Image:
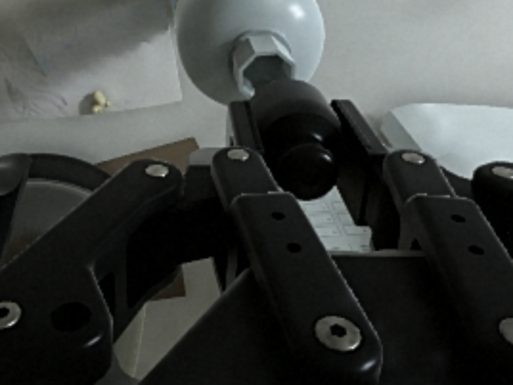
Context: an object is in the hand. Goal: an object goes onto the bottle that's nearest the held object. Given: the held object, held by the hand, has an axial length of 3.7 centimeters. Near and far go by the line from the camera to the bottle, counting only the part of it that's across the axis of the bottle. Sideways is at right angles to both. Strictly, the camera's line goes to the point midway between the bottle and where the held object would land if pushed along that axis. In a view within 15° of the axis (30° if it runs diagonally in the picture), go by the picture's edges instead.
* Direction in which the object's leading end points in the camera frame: [-0.02, -0.39, 0.92]
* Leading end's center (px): (285, 118)
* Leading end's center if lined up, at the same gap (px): (287, 122)
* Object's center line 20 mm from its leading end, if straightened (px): (300, 153)

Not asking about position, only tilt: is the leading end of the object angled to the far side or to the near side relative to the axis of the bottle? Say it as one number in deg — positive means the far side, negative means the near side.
+5

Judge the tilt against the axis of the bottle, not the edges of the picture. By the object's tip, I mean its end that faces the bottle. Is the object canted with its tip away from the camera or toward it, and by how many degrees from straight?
Tip away from the camera, 5°
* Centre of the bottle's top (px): (267, 77)
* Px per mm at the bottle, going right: 2.7
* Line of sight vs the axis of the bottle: 28°

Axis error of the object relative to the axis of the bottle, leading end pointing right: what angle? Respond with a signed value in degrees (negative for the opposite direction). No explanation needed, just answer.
+1
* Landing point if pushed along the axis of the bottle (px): (265, 74)
